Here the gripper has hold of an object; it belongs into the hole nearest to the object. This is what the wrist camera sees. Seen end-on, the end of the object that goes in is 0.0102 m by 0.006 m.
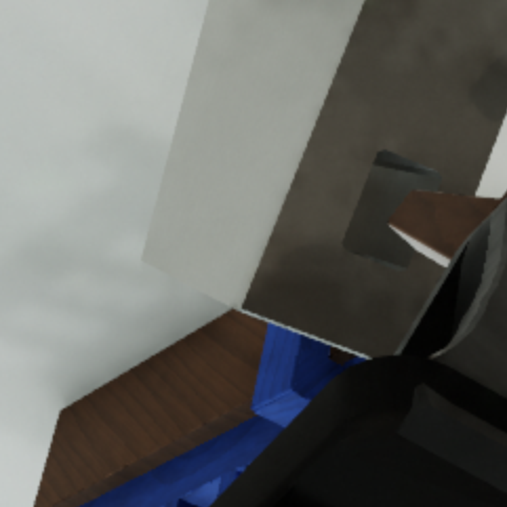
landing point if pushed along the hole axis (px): (367, 206)
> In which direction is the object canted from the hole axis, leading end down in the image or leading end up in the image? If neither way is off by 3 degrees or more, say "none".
none
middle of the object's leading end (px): (415, 219)
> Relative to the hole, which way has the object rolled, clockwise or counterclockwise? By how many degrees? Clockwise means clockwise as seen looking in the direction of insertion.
clockwise, 18 degrees
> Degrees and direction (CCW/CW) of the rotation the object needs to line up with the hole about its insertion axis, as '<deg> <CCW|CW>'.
18 CCW
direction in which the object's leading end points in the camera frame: [-0.39, 0.00, 0.92]
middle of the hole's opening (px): (392, 210)
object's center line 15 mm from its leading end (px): (460, 234)
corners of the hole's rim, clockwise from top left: (379, 147), (444, 174), (405, 273), (339, 247)
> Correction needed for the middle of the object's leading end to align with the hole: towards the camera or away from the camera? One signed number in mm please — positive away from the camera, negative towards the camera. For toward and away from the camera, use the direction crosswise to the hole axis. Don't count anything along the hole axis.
4
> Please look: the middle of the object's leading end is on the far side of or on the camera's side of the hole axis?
camera's side
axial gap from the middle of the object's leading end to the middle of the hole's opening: 18 mm
